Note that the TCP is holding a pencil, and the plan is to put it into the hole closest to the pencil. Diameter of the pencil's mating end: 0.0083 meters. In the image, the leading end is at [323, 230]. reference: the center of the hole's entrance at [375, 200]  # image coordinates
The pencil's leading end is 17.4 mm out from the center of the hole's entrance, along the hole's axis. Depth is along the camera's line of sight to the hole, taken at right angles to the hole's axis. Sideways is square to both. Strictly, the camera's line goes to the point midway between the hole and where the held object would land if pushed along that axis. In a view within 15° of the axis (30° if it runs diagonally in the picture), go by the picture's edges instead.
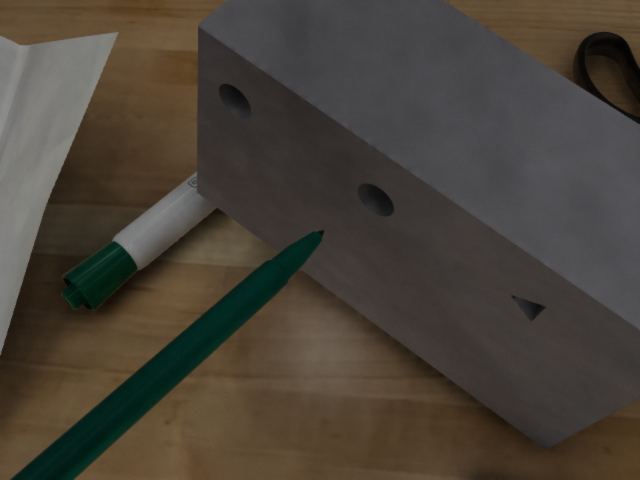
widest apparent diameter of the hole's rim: 43 px
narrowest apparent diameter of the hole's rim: 23 px
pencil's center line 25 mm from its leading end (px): [267, 280]
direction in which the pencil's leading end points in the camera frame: [0.58, -0.52, 0.63]
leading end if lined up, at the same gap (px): [340, 241]
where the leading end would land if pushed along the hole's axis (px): [359, 190]

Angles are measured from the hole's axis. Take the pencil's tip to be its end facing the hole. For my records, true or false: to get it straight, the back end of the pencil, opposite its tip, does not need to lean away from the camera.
False

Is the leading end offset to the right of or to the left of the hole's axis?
left
